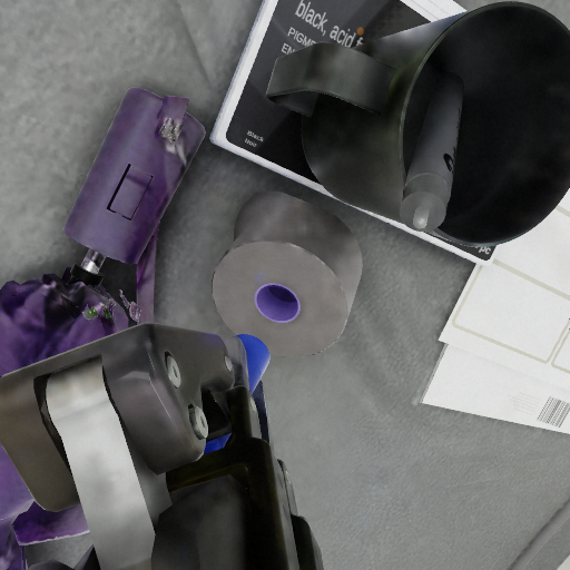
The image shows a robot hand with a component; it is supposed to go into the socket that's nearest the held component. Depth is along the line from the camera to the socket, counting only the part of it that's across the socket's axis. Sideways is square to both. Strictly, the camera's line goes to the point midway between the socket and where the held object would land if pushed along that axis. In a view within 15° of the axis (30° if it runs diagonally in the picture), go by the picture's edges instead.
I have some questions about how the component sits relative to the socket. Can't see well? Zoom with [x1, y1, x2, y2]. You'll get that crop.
[190, 240, 360, 410]
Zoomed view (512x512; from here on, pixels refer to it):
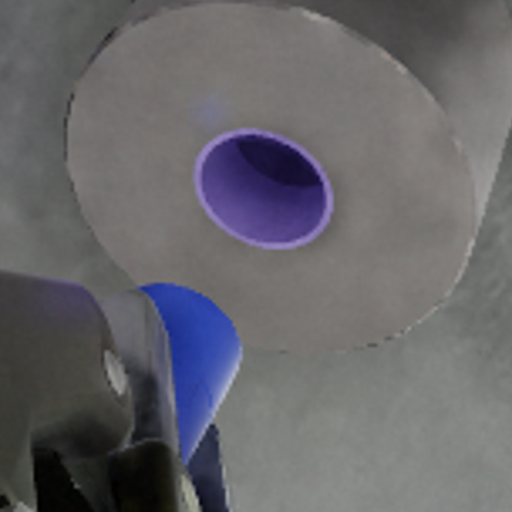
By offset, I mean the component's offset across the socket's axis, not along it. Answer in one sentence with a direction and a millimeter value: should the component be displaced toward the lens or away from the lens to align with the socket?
It should be displaced 6 mm away from the lens.
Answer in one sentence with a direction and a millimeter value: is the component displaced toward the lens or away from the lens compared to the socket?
It is displaced 6 mm toward the lens.
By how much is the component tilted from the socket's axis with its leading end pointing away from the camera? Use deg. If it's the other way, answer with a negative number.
1
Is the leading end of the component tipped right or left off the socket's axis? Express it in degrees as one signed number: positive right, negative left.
1
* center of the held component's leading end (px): (178, 336)
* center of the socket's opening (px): (262, 190)
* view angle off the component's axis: 45°
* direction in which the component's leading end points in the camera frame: [0.29, -0.51, 0.81]
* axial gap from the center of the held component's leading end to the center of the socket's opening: 40 mm
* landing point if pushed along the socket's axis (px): (271, 160)
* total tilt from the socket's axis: 2°
